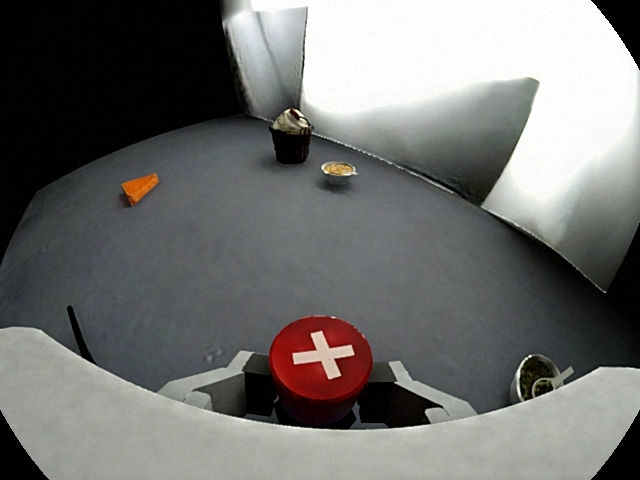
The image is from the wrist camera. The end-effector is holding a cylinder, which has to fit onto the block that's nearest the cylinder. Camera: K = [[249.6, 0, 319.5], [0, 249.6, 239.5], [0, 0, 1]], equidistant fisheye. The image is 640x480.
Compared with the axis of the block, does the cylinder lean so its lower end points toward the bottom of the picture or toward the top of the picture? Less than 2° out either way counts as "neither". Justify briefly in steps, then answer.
Lower end at [317, 390]
30 mm back along its center line: [321, 355]
If it were straight, that would be at [320, 363]
The difference has a component of 8.7 px toward the top of the picture
At about 3.06 px/mm, that's 8.7 / 3.06 = 2.8 mm
Its back end leans asin(2.8 / 30) = 5° that way, so its lower end points toward the bottom of the picture
Answer: down
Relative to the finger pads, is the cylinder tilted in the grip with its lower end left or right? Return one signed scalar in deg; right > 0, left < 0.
0
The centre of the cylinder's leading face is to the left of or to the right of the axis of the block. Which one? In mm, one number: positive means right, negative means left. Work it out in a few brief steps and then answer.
Lower end at [317, 390], block at [314, 412]
Gap along the axis ≈ 2.4 mm
Pushed straight on, it lands at [317, 391]
Its miss has a component of 2.7 px right
Scale that way ≈ 2.56 px/mm
Offset = 2.7 / 2.56 = 1.1 mm
Answer: 1.1
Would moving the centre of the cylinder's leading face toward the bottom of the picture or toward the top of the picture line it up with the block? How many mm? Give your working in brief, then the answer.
Lower end at [317, 390], block at [314, 412]
Gap along the axis ≈ 2.4 mm
Pushed straight on, it lands at [317, 391]
Its miss has a component of 21.2 px toward the top of the picture
Scale that way ≈ 2.33 px/mm
Offset = 21.2 / 2.33 = 9.1 mm
Answer: down, 9.1 mm
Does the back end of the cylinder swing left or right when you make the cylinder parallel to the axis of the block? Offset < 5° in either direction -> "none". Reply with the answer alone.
none
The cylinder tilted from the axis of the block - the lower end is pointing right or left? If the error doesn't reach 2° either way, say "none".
none
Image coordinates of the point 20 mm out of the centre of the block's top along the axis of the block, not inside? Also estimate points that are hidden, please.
[315, 402]
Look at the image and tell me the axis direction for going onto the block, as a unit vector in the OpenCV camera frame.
[-0.03, 0.76, 0.65]
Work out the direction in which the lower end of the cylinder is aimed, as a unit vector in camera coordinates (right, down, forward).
[-0.04, 0.82, 0.57]
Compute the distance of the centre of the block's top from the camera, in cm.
10.4 cm
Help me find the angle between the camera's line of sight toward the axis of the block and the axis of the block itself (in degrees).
10°
